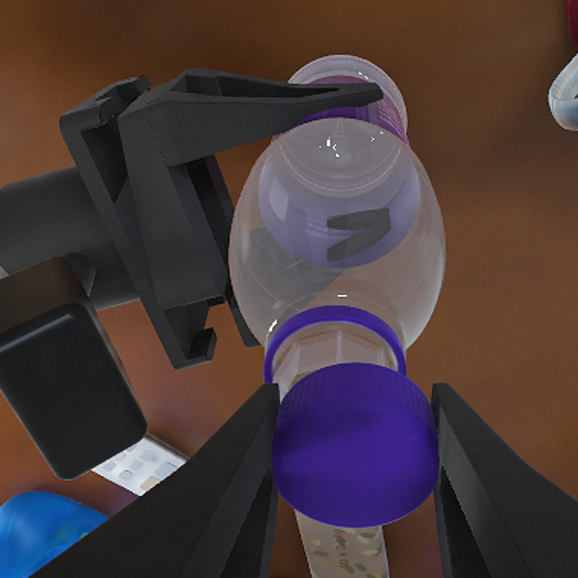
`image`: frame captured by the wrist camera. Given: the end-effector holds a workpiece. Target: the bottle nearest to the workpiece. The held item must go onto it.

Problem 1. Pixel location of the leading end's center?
(355, 424)
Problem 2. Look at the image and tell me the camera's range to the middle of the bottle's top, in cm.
11.6 cm
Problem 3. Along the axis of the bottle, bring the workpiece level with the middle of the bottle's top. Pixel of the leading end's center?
(355, 421)
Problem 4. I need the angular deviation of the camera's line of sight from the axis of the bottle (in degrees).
43 degrees
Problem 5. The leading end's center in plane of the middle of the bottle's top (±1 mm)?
yes
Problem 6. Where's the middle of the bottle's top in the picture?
(334, 410)
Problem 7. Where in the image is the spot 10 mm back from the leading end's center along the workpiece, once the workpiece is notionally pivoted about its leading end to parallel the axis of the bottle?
(356, 467)
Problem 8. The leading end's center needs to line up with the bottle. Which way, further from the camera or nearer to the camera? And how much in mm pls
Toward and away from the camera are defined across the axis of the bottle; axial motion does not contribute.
nearer, 2.8 mm
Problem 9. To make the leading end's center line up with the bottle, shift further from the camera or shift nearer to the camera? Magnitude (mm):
nearer, 2.8 mm
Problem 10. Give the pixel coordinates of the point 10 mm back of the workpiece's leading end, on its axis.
(355, 466)
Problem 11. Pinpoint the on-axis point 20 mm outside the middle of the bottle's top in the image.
(332, 501)
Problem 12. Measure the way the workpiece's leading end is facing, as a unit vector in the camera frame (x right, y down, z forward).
[0.00, -0.42, 0.91]
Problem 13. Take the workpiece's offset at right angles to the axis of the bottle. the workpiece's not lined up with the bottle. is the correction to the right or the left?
to the left
